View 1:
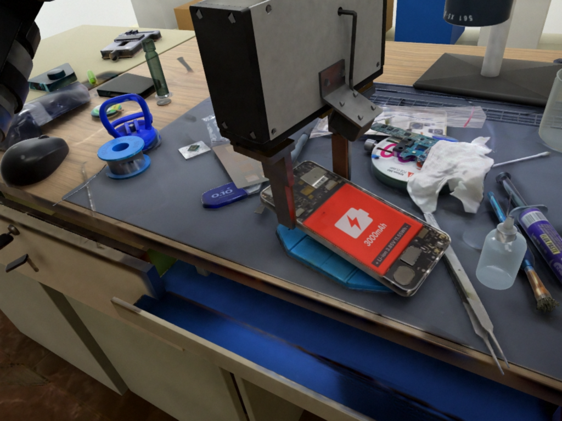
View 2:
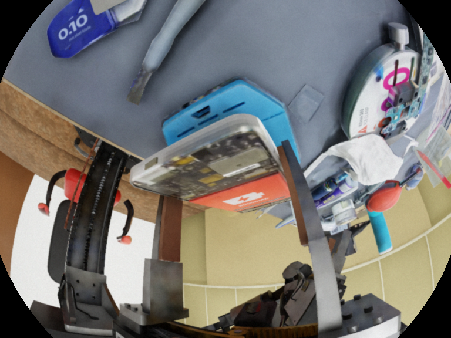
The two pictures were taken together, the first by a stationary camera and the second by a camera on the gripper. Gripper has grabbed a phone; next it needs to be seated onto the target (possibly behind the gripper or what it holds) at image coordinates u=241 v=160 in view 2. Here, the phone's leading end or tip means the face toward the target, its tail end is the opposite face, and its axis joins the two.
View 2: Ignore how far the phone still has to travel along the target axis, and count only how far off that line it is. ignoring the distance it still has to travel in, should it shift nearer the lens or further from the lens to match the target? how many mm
nearer the lens, 4.5 mm
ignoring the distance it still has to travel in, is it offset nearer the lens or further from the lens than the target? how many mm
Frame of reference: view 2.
further from the lens, 4.5 mm
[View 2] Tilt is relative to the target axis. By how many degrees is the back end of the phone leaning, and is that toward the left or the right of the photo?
3°, toward the right.
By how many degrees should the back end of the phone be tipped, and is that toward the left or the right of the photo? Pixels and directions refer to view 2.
3°, toward the left.
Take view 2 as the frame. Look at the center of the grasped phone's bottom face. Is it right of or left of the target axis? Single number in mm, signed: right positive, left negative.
-0.5
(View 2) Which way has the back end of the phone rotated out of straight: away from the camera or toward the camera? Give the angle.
Away from the camera, 10°
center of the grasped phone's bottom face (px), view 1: (349, 221)
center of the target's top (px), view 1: (347, 235)
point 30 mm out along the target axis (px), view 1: (347, 210)
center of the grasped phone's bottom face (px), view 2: (244, 185)
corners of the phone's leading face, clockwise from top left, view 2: (125, 170), (254, 98), (299, 190), (241, 207)
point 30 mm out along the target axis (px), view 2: (246, 193)
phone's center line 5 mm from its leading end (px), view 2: (246, 191)
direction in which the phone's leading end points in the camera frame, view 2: [-0.14, -0.90, 0.42]
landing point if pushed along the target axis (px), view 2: (241, 163)
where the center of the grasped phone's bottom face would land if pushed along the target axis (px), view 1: (349, 238)
